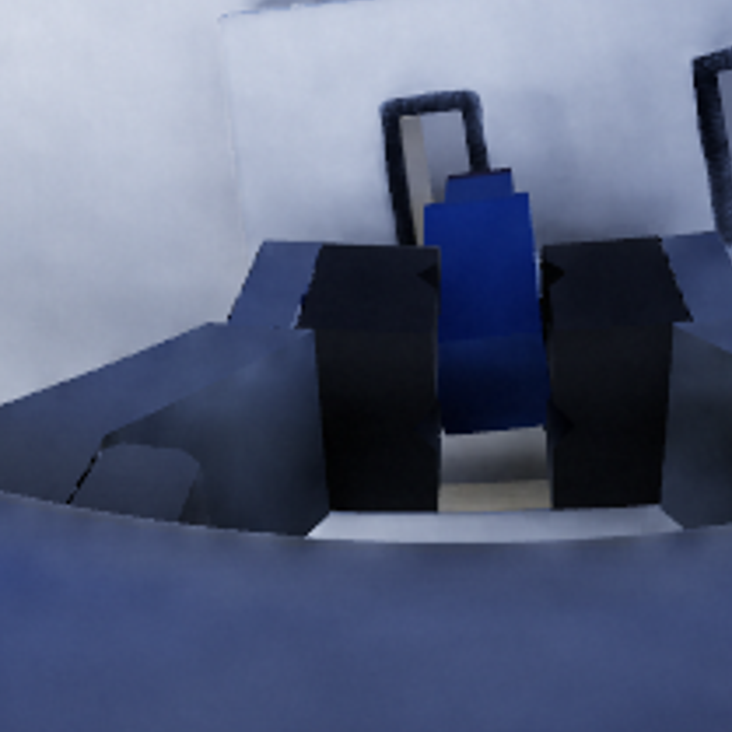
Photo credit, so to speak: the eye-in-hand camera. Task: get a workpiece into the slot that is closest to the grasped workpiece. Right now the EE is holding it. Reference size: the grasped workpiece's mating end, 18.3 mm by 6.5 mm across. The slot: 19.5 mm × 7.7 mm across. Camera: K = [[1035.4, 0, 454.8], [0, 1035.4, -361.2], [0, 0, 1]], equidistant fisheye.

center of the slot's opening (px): [441, 194]
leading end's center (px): [491, 249]
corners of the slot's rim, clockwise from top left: [396, 116], [462, 108], [486, 271], [420, 276]
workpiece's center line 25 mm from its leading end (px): [492, 376]
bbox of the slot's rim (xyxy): [396, 108, 486, 276]
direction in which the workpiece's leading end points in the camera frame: [0.03, 0.14, 0.99]
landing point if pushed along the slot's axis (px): [509, 230]
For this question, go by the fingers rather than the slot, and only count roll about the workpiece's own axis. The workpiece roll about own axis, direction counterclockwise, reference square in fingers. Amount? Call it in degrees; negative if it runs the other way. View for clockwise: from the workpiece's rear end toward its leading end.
+7
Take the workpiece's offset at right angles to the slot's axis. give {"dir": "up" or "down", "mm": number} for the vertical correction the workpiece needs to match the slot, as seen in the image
{"dir": "up", "mm": 4.1}
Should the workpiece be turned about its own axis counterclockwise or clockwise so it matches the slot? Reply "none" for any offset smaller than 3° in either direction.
none
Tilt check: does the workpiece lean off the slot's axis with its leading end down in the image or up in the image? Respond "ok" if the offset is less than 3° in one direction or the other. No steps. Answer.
up
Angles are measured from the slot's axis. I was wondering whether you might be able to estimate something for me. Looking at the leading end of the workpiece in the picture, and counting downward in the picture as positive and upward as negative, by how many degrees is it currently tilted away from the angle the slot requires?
-14°
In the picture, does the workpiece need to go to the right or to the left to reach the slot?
It needs to go to the left.
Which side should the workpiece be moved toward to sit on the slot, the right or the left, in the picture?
left
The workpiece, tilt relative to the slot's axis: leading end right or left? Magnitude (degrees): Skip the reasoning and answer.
left, 11°
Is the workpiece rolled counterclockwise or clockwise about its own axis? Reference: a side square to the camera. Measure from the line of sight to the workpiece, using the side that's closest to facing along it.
counterclockwise
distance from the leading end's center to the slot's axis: 8.8 mm
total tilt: 17°
